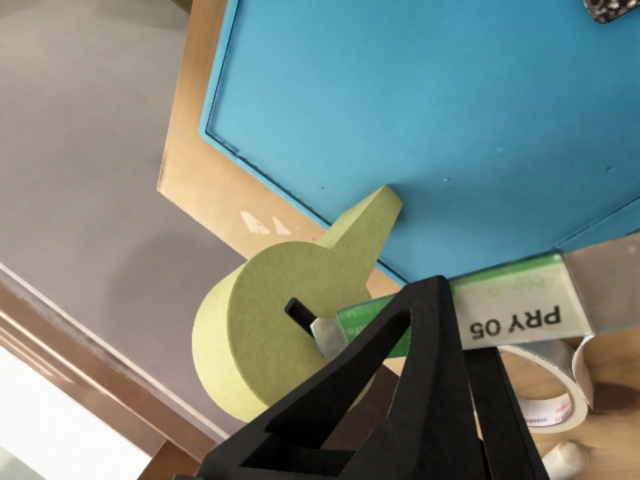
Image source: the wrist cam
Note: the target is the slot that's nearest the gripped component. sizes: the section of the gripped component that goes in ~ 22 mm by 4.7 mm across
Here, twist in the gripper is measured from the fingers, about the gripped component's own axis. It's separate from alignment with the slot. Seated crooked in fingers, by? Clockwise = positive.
+26°

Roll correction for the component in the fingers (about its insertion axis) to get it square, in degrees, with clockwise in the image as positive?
-26°

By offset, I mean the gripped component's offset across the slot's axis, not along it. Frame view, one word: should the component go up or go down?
up

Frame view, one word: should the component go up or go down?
up

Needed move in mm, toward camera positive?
-4.9 mm

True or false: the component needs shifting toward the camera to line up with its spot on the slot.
False

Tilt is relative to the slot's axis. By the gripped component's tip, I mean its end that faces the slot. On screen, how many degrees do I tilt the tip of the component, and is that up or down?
5°, down

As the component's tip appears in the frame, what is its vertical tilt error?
Tip tilted up

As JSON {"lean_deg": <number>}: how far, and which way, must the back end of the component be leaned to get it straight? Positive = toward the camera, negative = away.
{"lean_deg": 7}

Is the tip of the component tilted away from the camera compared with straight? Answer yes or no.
no

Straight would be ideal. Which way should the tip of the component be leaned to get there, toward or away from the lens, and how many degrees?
Away from the lens, 7°

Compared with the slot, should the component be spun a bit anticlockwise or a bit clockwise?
anticlockwise
